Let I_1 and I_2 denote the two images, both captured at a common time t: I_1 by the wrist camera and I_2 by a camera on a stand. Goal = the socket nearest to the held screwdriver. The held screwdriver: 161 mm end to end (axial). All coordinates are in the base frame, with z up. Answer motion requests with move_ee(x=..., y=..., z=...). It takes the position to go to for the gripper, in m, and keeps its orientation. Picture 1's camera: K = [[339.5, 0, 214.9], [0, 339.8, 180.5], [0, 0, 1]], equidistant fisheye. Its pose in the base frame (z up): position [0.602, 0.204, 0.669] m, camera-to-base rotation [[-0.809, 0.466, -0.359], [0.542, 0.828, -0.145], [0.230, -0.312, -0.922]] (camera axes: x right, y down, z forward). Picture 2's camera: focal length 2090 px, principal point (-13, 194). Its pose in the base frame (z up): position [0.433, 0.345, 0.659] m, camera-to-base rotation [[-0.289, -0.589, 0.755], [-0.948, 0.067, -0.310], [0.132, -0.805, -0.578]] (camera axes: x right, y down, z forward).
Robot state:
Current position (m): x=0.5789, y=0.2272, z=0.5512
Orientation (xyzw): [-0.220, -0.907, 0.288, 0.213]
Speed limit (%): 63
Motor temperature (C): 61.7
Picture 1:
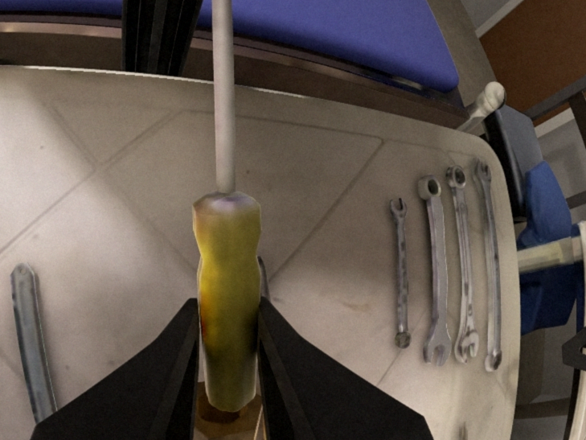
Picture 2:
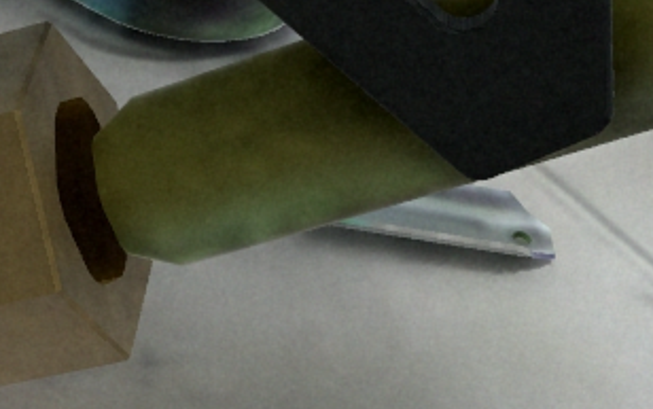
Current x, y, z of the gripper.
x=0.5789, y=0.2272, z=0.5512
